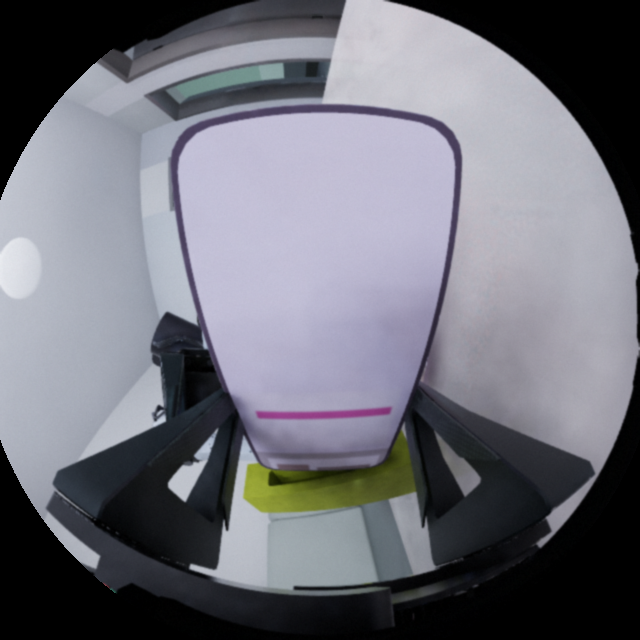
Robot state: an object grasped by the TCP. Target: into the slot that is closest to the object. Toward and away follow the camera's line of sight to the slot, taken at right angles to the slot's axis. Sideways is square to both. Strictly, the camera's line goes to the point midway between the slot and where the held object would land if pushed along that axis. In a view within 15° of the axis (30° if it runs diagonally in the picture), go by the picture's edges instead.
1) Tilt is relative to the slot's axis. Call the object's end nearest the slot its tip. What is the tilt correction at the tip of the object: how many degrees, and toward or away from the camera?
12.5° toward the camera
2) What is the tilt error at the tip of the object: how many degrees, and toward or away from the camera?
12.5° away from the camera
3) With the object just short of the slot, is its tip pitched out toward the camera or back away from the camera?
Back away from the camera
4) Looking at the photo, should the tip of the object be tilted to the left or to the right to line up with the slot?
To the right.
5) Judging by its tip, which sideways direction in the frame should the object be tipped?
Right
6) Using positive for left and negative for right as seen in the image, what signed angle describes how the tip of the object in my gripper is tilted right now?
10.4°
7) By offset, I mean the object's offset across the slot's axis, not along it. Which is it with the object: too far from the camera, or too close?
Too close to the camera, 1.7 mm.
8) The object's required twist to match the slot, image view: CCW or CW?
CCW
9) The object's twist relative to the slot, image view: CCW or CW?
CW
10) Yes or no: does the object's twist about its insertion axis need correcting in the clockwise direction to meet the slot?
No
